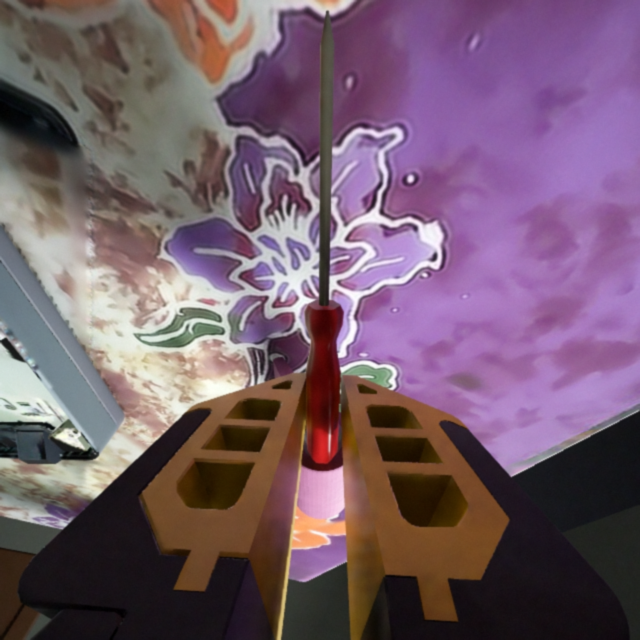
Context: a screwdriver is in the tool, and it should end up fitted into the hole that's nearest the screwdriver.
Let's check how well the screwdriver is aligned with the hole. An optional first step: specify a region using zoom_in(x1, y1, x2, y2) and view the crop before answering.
zoom_in(240, 390, 410, 560)
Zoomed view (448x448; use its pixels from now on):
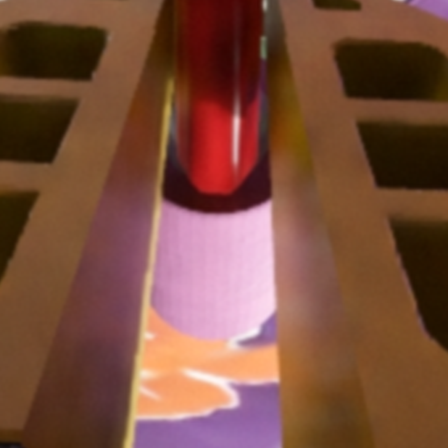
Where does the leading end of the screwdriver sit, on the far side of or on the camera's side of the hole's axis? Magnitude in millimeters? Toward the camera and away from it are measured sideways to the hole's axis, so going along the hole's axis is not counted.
9.5 mm to the camera's side
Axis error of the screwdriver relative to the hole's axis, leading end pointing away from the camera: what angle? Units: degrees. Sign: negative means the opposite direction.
-12
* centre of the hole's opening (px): (216, 121)
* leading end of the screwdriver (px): (216, 173)
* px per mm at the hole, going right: 6.7
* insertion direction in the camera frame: [-0.01, 0.82, 0.57]
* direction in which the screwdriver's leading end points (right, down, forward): [-0.01, 0.92, 0.39]
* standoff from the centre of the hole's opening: 2.6 mm
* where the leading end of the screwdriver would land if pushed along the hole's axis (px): (216, 183)
